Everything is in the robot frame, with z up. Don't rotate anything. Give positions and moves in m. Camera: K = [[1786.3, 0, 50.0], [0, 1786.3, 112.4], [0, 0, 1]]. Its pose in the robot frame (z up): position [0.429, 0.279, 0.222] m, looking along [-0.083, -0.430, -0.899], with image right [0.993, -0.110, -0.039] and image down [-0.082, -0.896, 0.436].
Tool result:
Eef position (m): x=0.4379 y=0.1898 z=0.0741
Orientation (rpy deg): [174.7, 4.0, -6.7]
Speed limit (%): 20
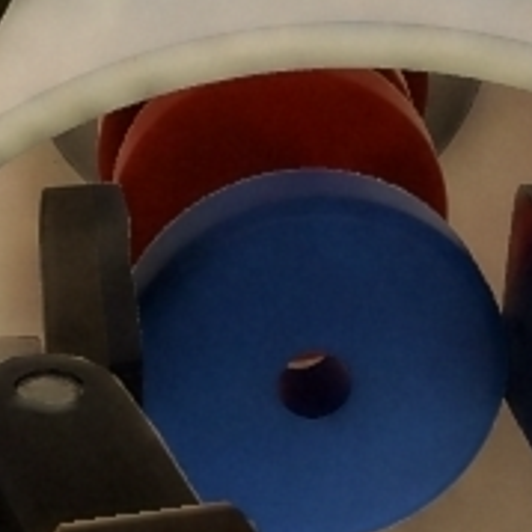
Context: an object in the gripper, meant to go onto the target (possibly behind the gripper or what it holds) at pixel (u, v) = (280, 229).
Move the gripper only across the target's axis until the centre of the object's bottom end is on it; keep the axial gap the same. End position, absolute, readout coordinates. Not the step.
x=0.4378 y=0.1893 z=0.0741
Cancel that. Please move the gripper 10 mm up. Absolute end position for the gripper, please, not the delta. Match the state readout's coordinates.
x=0.4379 y=0.1898 z=0.0841
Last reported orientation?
[174.7, 4.0, -6.7]
